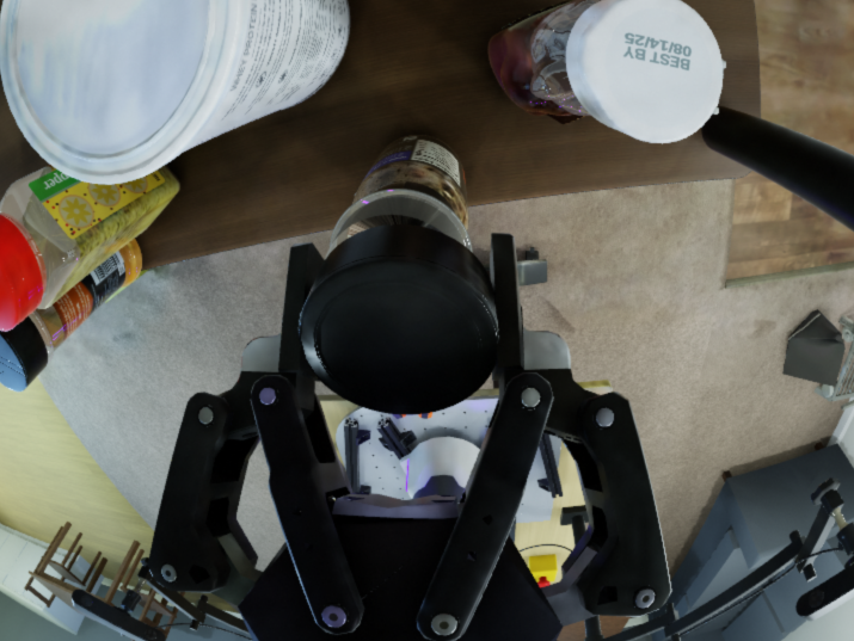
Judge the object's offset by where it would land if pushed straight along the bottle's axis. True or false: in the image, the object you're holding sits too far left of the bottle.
False
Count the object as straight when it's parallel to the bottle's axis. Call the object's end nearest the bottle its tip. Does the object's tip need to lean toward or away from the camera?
It needs to lean away from the camera.
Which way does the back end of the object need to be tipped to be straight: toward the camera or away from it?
The back end needs to be tipped toward the camera.
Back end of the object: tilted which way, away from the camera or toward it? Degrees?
Away from the camera, 4°
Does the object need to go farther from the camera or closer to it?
Farther from the camera, by 3.4 mm.
